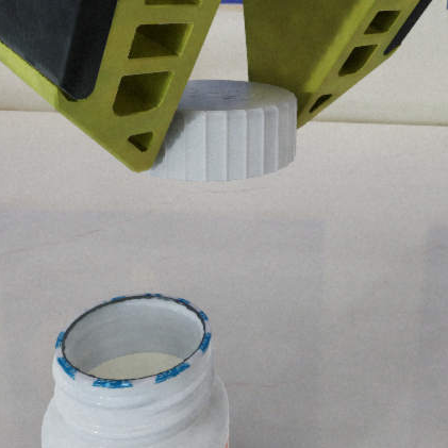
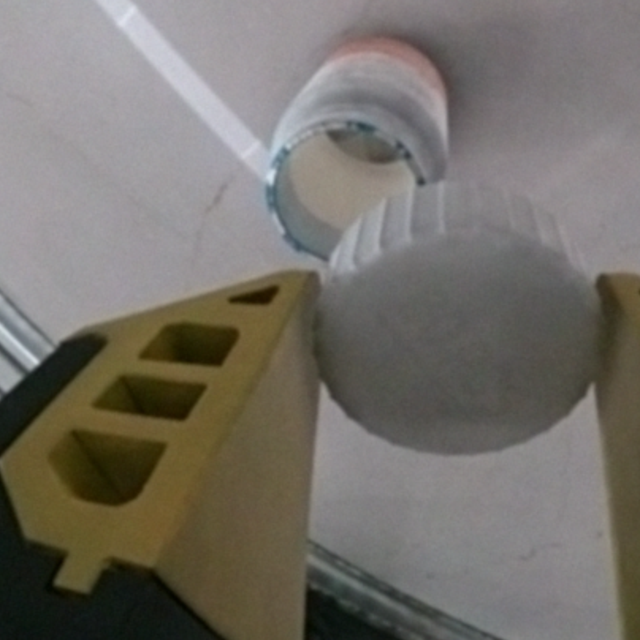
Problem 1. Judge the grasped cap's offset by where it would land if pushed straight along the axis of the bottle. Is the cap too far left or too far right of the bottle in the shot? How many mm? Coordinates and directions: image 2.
Right, 22.7 mm
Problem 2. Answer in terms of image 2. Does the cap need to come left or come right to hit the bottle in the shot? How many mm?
Left, 22.7 mm
